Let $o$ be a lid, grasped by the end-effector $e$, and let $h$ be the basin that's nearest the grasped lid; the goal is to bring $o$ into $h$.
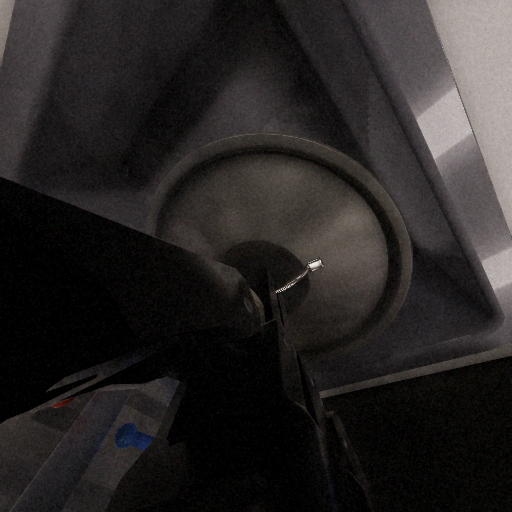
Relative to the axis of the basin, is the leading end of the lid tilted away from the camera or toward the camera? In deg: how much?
2° away
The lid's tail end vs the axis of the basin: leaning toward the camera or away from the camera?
toward
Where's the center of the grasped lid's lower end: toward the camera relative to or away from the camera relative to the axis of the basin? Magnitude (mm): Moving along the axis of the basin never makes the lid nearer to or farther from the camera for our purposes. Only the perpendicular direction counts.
0.5 mm away
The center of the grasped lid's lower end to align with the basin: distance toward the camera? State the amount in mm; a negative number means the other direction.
0.5
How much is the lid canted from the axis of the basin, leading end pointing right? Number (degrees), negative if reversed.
6
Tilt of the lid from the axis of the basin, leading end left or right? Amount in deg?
6° right
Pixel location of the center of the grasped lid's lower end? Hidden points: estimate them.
(264,271)
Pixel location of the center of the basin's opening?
(261,262)
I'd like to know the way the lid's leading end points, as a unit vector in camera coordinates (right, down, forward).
[0.24, -0.49, 0.84]
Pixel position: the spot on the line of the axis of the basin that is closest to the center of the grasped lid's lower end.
(260,269)
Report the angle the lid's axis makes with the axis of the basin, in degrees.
6
